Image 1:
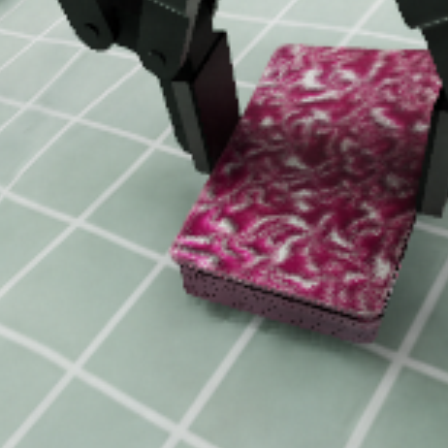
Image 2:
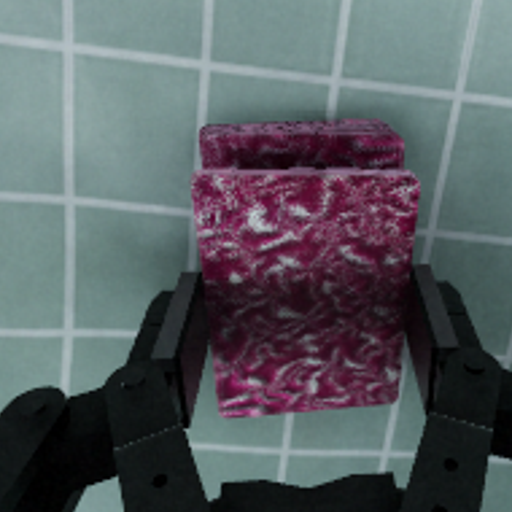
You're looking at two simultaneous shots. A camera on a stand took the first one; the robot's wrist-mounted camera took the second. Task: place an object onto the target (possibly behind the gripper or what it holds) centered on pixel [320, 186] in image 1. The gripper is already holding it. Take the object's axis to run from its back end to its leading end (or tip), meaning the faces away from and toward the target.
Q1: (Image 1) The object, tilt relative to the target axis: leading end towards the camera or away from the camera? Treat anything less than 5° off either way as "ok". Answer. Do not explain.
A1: away
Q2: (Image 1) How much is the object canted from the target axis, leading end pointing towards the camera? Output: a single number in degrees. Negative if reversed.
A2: -9.0
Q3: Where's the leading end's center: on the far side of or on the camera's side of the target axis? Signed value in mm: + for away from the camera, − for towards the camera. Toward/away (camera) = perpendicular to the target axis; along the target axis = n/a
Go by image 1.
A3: -3
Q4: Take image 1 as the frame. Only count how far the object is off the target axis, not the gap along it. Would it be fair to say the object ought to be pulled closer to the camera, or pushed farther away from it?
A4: pushed
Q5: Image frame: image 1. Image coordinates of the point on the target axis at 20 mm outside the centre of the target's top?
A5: (322, 134)
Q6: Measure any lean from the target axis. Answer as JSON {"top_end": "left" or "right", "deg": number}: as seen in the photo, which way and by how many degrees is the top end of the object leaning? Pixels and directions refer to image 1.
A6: {"top_end": "left", "deg": 3.3}
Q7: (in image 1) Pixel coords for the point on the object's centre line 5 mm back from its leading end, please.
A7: (318, 153)
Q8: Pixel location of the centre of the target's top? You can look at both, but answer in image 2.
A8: (305, 270)
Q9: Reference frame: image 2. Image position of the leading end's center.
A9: (307, 298)
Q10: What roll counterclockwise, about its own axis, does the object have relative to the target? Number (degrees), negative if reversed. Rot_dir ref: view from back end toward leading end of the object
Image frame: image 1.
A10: +0.5
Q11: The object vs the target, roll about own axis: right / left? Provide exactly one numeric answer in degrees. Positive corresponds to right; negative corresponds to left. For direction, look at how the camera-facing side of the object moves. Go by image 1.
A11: +0.5
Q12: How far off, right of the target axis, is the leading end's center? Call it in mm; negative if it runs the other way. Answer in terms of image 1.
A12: -1
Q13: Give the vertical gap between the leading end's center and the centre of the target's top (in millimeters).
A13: 11 mm
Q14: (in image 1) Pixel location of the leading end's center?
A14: (319, 165)
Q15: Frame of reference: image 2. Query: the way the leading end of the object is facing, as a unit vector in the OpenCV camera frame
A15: [-0.07, -0.47, 0.88]
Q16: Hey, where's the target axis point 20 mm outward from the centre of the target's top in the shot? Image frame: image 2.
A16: (306, 306)
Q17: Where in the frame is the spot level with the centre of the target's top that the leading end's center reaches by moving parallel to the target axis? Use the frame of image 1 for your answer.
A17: (319, 193)
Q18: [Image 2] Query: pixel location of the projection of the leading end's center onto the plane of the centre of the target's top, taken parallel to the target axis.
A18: (307, 278)
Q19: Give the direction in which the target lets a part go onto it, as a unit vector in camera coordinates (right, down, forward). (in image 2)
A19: [-0.08, -0.31, 0.95]
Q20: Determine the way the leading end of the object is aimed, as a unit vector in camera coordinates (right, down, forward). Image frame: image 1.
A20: [0.28, 0.47, 0.84]
